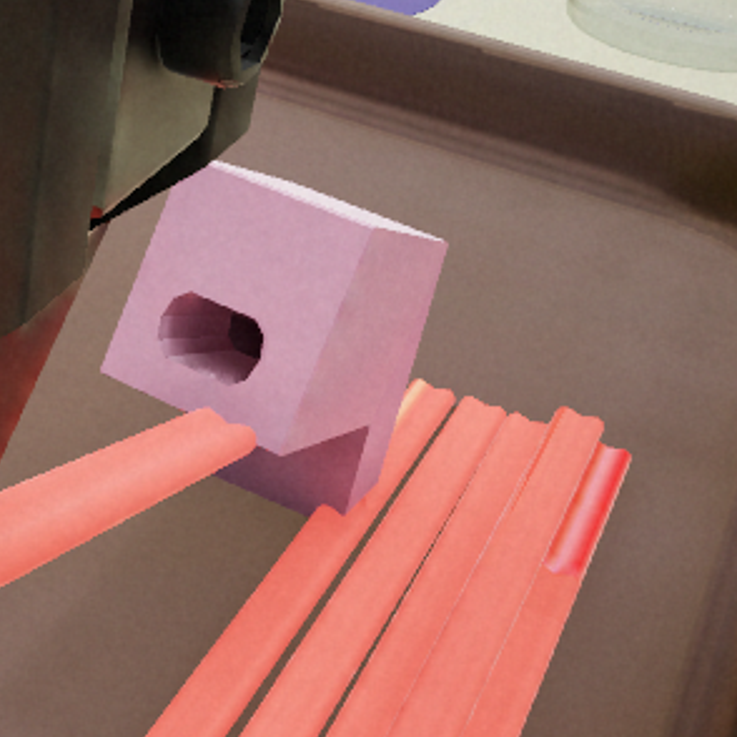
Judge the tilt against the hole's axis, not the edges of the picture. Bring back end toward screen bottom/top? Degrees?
Toward screen top, 4.0°

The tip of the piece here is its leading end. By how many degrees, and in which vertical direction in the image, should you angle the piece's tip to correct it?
4.0° down

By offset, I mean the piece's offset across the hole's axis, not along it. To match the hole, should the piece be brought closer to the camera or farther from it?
Farther

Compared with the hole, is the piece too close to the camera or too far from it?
Too close

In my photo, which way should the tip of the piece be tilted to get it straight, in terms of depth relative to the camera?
Away from the camera

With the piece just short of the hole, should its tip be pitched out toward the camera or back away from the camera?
Back away from the camera

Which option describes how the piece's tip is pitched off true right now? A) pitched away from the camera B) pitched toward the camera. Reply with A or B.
B

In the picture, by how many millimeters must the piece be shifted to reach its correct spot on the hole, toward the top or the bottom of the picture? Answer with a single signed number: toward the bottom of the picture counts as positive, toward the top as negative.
-9 mm

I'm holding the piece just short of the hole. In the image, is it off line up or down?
down

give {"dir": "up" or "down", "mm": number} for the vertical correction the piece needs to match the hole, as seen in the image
{"dir": "up", "mm": 9}
